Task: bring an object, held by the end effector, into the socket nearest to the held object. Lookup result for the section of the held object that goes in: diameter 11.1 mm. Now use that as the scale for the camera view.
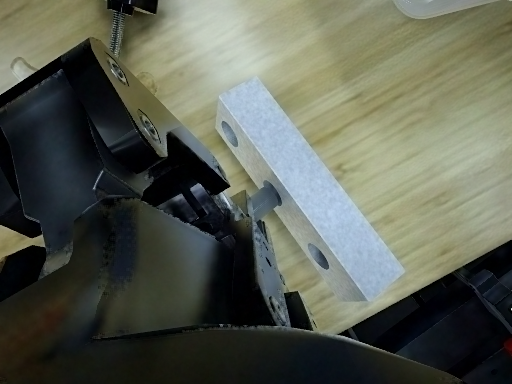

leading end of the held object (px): (269, 196)
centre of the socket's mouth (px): (272, 193)
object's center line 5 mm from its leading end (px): (262, 202)
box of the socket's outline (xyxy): [263, 180, 281, 206]
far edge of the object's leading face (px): (265, 199)
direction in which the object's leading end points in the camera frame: [0.70, -0.55, 0.46]
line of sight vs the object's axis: 61.2 degrees
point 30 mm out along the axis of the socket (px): (219, 228)
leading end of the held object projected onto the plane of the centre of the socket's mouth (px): (273, 194)
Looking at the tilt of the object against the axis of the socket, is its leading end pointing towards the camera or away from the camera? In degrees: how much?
10.3 degrees away
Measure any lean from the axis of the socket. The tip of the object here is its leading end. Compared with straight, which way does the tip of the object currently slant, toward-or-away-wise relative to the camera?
Away from the camera
